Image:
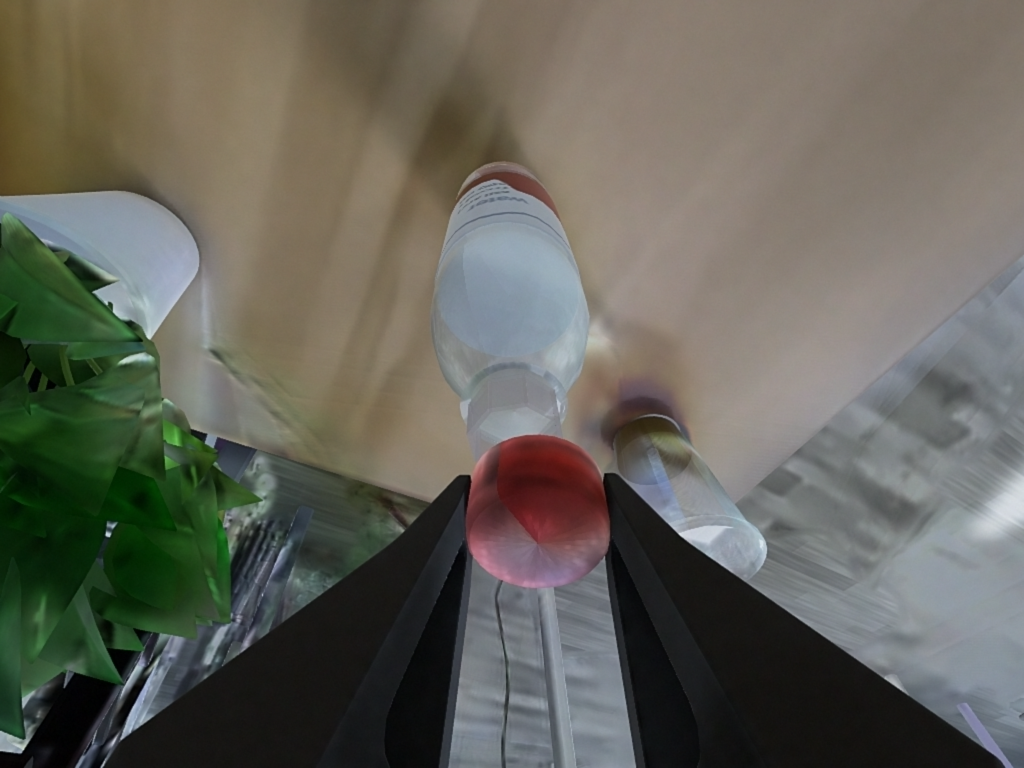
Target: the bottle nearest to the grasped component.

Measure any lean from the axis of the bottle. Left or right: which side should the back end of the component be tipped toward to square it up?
Right

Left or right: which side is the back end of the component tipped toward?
Left

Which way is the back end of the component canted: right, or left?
It's canted left.

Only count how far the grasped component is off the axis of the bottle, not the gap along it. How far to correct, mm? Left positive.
5 mm

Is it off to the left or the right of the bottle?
right

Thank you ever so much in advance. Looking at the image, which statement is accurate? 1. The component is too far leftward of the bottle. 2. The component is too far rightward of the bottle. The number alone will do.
2

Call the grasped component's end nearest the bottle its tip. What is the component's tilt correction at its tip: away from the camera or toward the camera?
The tip needs 5° toward the camera.

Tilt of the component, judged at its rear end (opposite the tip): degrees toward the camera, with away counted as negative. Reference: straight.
5°
